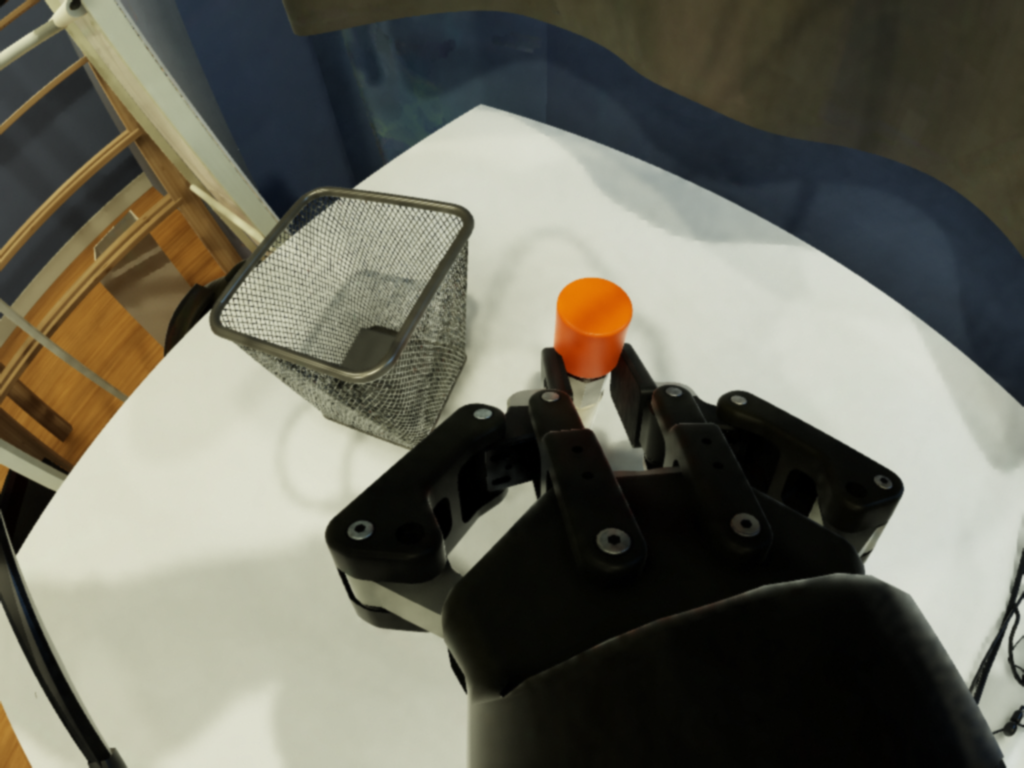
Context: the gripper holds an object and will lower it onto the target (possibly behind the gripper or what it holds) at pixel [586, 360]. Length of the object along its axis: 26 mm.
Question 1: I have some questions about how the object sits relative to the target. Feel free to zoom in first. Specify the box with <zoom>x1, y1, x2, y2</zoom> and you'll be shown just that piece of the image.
<zoom>520, 280, 660, 420</zoom>
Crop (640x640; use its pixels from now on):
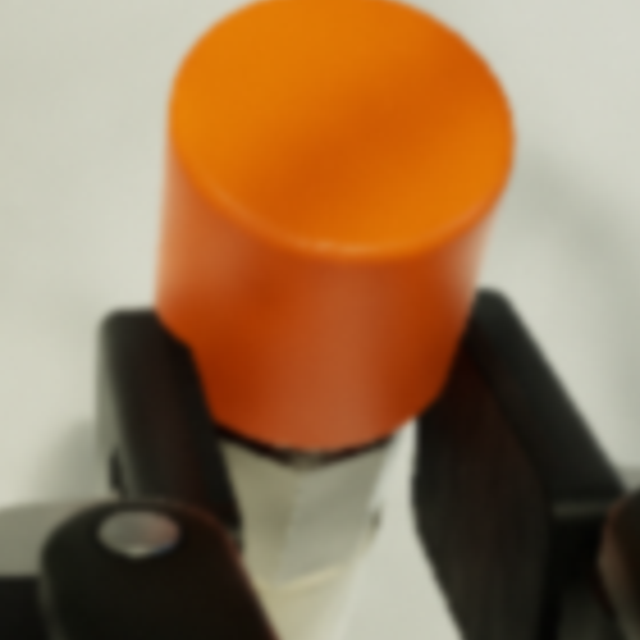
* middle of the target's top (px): [303, 366]
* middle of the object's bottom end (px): [306, 322]
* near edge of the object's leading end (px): [279, 453]
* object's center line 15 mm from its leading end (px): [326, 209]
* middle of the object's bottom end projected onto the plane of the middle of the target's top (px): [301, 347]
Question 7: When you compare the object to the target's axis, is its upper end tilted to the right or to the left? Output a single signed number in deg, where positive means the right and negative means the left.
0
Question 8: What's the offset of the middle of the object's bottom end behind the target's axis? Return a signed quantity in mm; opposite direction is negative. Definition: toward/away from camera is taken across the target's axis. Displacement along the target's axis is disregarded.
1.7
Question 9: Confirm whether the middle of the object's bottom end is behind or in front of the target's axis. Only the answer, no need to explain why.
behind
